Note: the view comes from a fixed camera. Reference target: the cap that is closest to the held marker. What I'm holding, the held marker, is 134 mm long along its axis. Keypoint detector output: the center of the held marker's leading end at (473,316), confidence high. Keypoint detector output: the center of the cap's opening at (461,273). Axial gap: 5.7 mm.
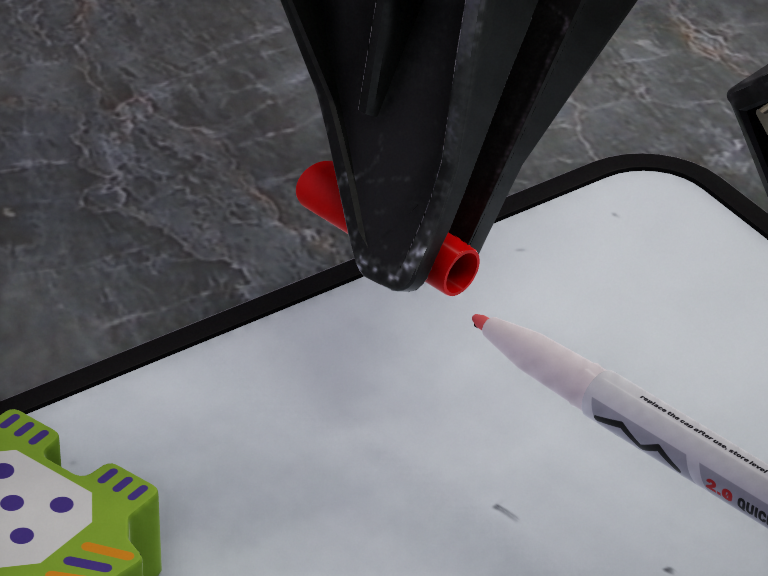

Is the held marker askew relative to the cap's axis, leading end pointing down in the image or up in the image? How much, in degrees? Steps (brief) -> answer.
Leading end at (473,316)
50 mm back along its center line: (668,435)
If it were straight, that would be at (667,440)
The difference has a component of 4.8 px up in the image
At about 5.36 px/mm, that's 4.8 / 5.36 = 0.9 mm
Its tail end leans asin(0.9 / 50) = 1° that way, so its leading end points down in the image
Final answer: 1° down
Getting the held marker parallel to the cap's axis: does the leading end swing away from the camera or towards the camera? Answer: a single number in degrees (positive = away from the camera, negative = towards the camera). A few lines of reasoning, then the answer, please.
Leading end at (473,316)
50 mm back along its center line: (668,435)
If it were straight, that would be at (667,440)
The difference has a component of 2.1 px towards the camera
At about 2.38 px/mm, that's 2.1 / 2.38 = 0.9 mm
Its tail end leans asin(0.9 / 50) = 1° that way, so its leading end points away from the camera
Final answer: -1
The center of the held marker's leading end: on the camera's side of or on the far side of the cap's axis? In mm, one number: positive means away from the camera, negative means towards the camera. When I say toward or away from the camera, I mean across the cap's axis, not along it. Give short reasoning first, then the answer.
Leading end at (473,316), cap at (461,273)
Gap along the axis ≈ 5.7 mm
Pushed straight in, it lands at (452,303)
Its miss has a component of 8.1 px away from the camera
Scale that way ≈ 2.64 px/mm
Offset = 8.1 / 2.64 = 3.1 mm
Final answer: 3.1
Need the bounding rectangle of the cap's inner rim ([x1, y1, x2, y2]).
[446, 253, 477, 292]
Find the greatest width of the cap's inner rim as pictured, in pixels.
45
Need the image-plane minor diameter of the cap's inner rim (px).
23
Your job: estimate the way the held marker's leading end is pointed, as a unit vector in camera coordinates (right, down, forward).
[-0.71, -0.44, 0.55]
